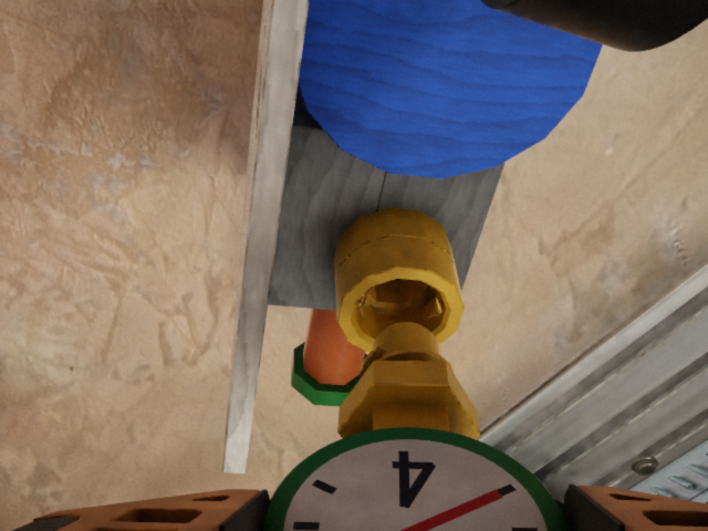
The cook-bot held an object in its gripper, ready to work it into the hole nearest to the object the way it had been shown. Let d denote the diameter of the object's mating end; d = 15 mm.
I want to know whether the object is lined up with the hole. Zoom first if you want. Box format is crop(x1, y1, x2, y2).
crop(200, 161, 570, 531)
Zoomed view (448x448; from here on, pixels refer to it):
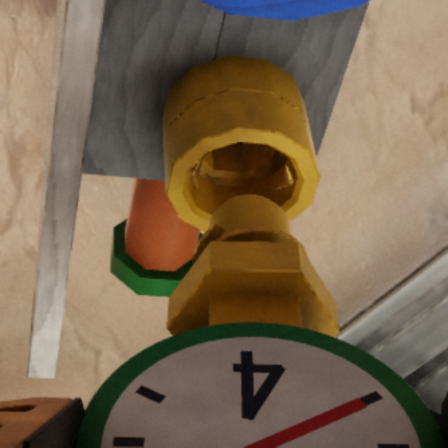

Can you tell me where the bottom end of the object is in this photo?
(249, 223)

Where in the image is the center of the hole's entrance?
(243, 186)

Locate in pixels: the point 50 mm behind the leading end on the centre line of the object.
(256, 430)

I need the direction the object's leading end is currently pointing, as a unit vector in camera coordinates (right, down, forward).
[0.03, -0.50, 0.87]

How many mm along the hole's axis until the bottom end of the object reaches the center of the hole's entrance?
11.5 mm

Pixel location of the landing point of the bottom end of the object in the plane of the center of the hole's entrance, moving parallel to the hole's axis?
(243, 180)

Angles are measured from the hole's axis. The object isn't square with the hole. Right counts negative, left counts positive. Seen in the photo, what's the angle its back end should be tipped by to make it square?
-3.2°

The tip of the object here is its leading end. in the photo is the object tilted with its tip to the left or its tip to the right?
right

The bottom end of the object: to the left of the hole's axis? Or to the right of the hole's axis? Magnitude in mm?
right, 0.2 mm

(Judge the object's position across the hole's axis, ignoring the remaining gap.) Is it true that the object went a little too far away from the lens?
No

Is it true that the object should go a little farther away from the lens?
Yes

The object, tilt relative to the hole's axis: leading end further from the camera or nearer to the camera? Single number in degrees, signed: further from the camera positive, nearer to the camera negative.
+11.8

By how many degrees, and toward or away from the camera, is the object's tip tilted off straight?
11.8 degrees, away from the camera.
